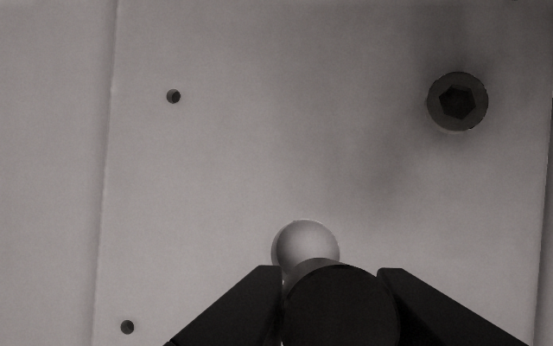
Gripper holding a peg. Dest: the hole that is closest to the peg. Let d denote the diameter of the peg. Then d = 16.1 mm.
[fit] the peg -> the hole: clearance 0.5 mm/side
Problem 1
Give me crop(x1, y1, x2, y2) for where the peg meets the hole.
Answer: crop(210, 96, 460, 346)
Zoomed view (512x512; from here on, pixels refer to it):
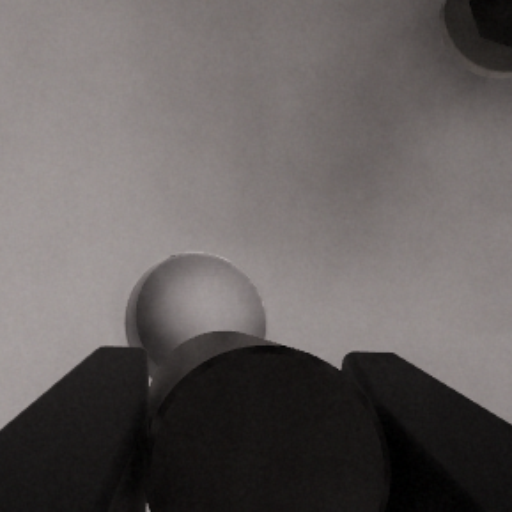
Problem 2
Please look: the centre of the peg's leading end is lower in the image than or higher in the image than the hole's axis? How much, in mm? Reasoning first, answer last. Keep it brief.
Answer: Leading end at (225, 410), hole at (195, 323)
Gap along the axis ≈ 25.3 mm
Pushed straight in, it lands at (245, 372)
Its miss has a component of 47.6 px down in the image
Scale that way ≈ 8.24 px/mm
Offset = 47.6 / 8.24 = 5.8 mm
Answer: 5.8 mm lower
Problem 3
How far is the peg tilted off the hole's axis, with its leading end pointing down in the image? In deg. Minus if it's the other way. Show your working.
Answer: Leading end at (225, 410)
30 mm back along its center line: (246, 440)
If it were straight, that would be at (187, 478)
The difference has a component of 38.9 px up in the image
At about 12.64 px/mm, that's 38.9 / 12.64 = 3.1 mm
Its back end leans asin(3.1 / 30) = 6° that way, so its leading end points down in the image
Answer: 6
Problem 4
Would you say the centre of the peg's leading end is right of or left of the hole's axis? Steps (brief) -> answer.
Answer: Leading end at (225, 410), hole at (195, 323)
Gap along the axis ≈ 25.3 mm
Pushed straight in, it lands at (245, 372)
Its miss has a component of 50.8 px right
Scale that way ≈ 8.21 px/mm
Offset = 50.8 / 8.21 = 6.2 mm
Answer: right
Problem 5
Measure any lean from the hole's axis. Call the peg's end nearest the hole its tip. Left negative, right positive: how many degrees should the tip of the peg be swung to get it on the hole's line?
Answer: 9°
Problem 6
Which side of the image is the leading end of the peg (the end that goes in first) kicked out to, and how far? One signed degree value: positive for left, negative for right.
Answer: 9°
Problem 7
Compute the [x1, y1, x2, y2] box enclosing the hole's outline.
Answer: [126, 252, 265, 394]
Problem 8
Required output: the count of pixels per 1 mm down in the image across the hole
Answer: 8.2
